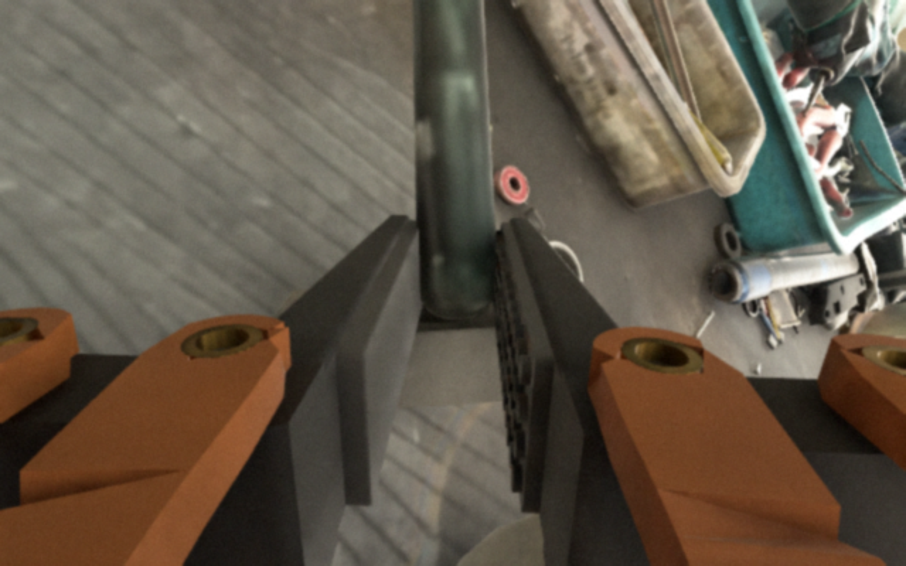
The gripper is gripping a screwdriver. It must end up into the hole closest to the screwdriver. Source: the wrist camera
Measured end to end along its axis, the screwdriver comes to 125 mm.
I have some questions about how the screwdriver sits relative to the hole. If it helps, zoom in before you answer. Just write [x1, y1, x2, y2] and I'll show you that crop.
[250, 20, 660, 430]
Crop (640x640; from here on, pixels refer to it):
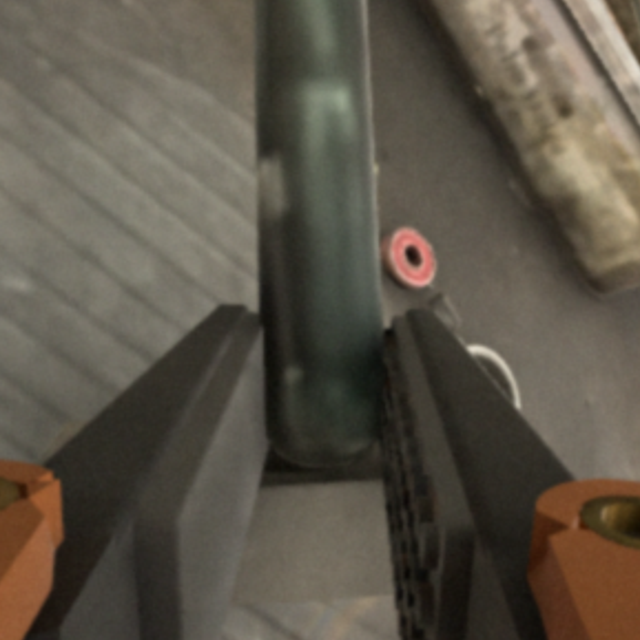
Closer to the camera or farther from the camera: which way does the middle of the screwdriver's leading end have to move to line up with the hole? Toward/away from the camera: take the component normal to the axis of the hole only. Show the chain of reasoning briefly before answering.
Leading end at (326, 462), hole at (299, 449)
Gap along the axis ≈ 1.3 mm
Pushed straight in, it lands at (327, 470)
Its miss has a component of 22.0 px closer to the camera
Scale that way ≈ 2.59 px/mm
Offset = 22.0 / 2.59 = 8.5 mm
Final answer: Farther
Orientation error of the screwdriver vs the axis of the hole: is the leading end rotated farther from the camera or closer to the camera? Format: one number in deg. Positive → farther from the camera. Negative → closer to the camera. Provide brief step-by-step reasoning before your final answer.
If it were straight, the screwdriver would be seen about 67° from end-on
It's seen about 63° from end-on
Its back end leans 67 - 63 = 4° closer to the camera, so its leading end points farther from the camera
Final answer: 4
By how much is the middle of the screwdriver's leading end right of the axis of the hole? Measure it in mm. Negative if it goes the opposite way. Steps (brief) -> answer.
Leading end at (326, 462), hole at (299, 449)
Gap along the axis ≈ 1.3 mm
Pushed straight in, it lands at (327, 470)
Its miss has a component of 26.3 px right
Scale that way ≈ 6.63 px/mm
Offset = 26.3 / 6.63 = 4.0 mm
Final answer: 4.0
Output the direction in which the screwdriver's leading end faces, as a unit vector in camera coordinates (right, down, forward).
[0.06, 0.92, 0.38]
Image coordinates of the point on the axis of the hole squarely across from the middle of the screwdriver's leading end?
(299, 442)
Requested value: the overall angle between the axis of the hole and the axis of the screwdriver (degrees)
3 deg
